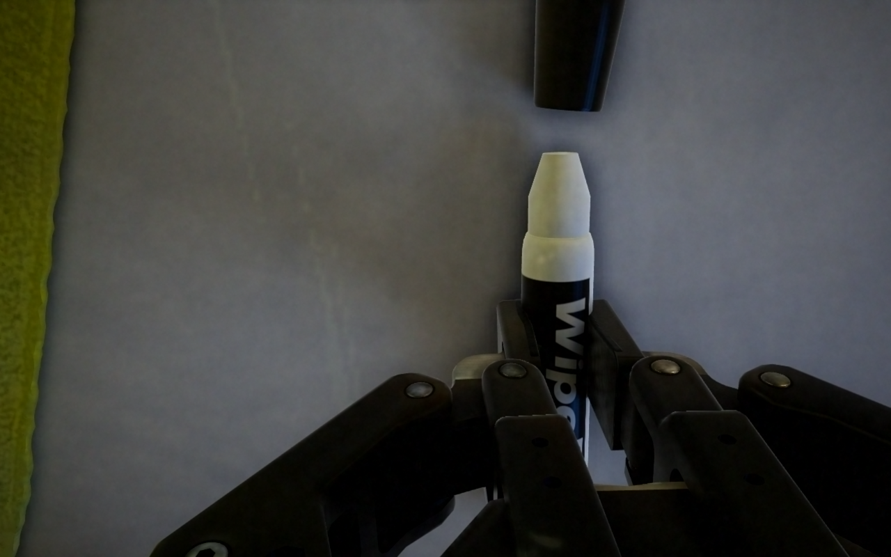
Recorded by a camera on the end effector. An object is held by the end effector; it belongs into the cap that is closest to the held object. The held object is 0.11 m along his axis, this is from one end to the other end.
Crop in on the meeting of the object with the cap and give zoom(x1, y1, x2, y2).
zoom(420, 90, 700, 370)
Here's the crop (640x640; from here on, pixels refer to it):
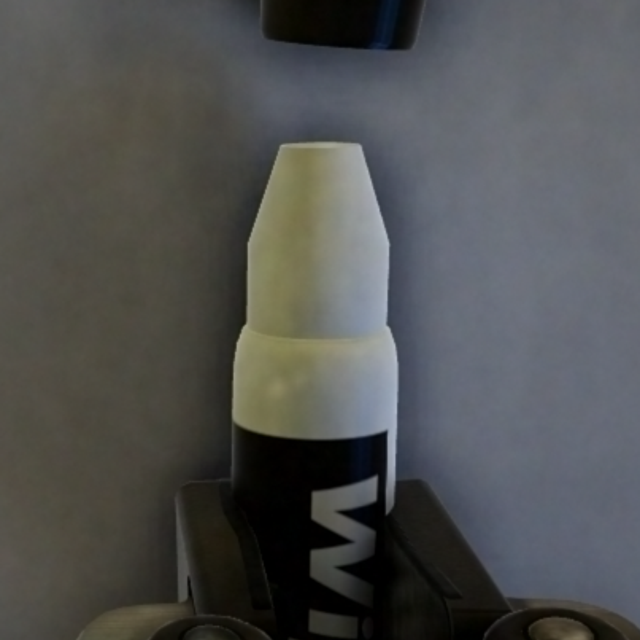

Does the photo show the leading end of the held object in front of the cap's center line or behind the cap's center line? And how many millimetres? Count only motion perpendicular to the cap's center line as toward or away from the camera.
Unclear from this view: somewhere between 2.0 mm in front and 10.0 mm behind. A closer look or another angle would help.

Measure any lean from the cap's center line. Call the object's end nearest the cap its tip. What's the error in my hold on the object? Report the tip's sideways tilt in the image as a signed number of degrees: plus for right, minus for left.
-5°

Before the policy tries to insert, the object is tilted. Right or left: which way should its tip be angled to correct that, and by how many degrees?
Right, 5 degrees

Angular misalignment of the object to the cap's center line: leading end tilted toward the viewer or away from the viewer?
Away

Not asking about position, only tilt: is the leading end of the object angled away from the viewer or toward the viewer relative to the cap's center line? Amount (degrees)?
3 degrees away

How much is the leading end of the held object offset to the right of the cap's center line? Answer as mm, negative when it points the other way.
-0.4

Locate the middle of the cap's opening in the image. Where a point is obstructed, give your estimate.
(337, 39)

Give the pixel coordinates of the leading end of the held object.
(320, 145)

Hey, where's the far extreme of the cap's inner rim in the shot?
(337, 35)

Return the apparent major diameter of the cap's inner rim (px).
149

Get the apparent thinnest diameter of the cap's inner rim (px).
8

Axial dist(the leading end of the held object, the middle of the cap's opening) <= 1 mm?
No

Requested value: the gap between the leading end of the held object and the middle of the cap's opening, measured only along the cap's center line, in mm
10.4

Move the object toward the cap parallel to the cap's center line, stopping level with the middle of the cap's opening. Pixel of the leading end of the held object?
(333, 39)
